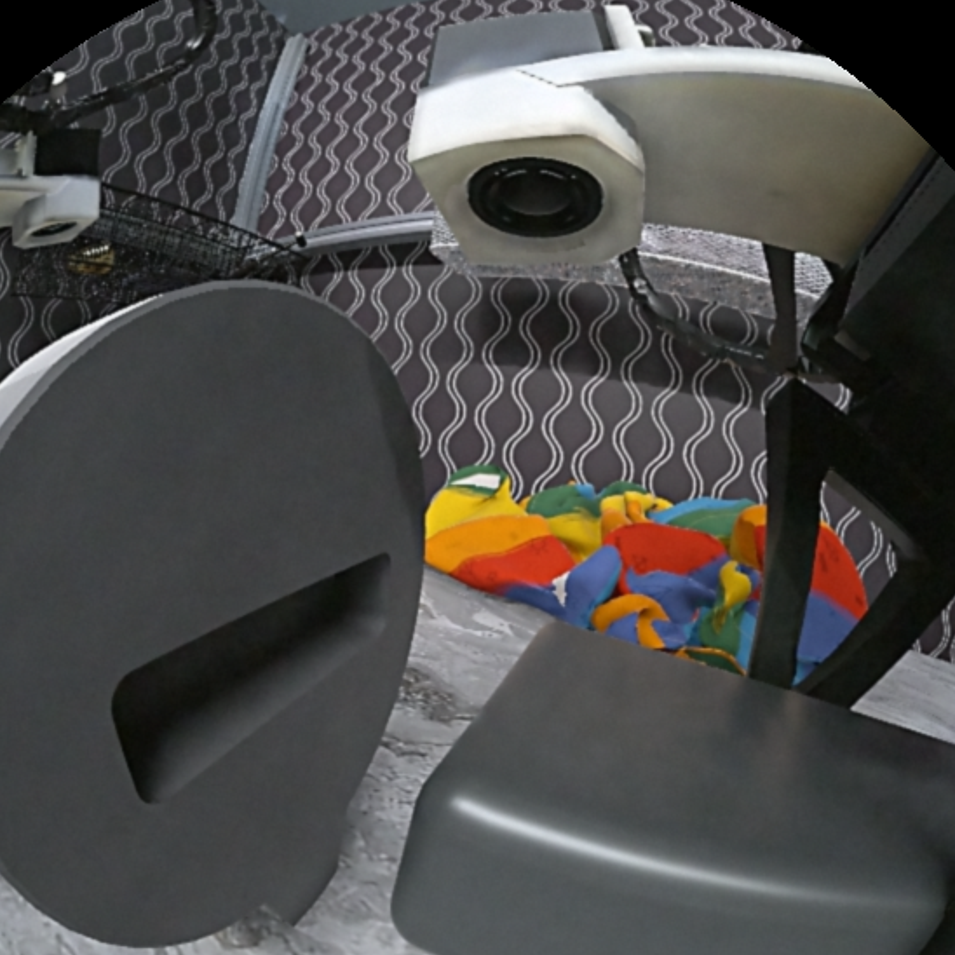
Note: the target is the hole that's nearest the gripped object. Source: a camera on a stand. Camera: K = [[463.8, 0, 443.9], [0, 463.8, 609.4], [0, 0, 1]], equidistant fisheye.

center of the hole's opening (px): (294, 648)
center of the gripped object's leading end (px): (494, 716)
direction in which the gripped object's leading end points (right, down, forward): [-0.92, -0.28, 0.28]
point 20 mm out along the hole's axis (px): (402, 683)
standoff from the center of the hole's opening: 34.7 mm
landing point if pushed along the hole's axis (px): (286, 651)
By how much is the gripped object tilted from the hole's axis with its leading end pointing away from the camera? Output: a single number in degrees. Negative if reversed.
-1
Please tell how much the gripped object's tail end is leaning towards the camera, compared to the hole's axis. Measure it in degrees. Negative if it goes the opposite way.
-1
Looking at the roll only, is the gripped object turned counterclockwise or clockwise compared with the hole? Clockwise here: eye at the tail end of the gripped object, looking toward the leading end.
clockwise
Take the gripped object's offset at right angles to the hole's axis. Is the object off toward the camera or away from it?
toward
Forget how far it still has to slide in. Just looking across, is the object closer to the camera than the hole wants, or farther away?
closer
